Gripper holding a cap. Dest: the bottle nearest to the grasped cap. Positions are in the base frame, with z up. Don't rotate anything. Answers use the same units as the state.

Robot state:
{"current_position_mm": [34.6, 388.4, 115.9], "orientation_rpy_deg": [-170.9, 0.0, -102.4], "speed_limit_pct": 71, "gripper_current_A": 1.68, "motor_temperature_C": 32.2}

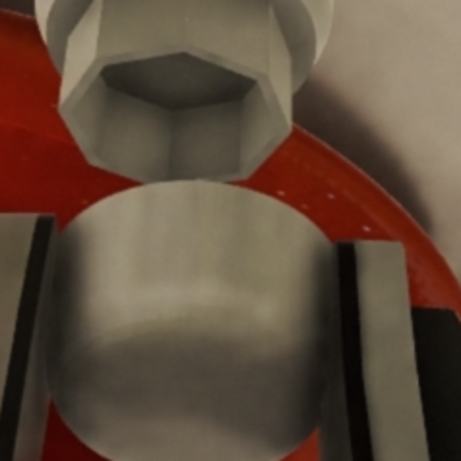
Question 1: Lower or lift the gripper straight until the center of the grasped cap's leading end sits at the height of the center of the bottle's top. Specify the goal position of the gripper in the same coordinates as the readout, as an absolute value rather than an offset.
[34.6, 388.4, 98.1]
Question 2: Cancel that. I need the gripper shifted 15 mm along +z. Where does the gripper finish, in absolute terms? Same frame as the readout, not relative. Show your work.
Now at [34.6, 388.4, 115.9]
Move by [0.0, 0.0, 15.0]
x: 34.6 + 0.0 = 34.6
y: 388.4 + 0.0 = 388.4
z: 115.9 + 15.0 = 130.9
Answer: [34.6, 388.4, 130.9]
